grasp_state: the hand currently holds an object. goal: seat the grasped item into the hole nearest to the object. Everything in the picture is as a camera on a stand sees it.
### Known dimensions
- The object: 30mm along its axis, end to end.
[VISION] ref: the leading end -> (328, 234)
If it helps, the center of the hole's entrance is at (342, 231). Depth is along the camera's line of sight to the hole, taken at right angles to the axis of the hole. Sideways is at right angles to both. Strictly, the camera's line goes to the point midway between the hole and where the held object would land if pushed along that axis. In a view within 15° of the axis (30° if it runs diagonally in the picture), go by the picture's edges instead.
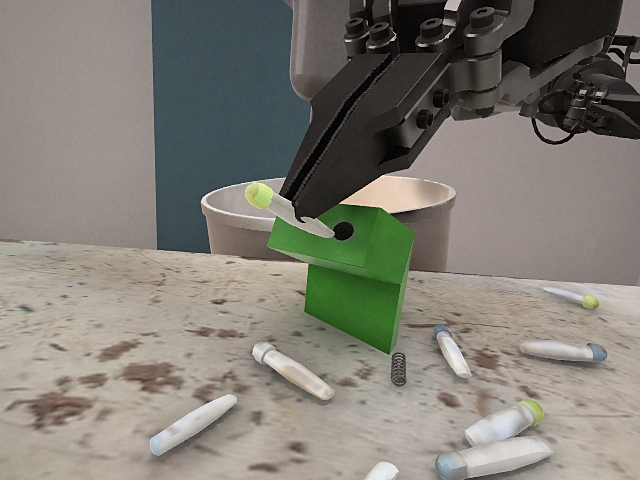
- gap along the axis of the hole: 3.7 mm
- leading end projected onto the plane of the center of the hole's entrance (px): (336, 238)

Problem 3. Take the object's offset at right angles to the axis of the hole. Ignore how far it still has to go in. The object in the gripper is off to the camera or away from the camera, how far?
Away from the camera, 0.9 mm.

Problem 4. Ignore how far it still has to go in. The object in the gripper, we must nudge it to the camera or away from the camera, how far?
To the camera, 0.9 mm.

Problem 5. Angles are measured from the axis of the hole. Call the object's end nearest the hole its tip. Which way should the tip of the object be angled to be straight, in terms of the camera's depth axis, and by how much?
Away from the camera, 4.8°
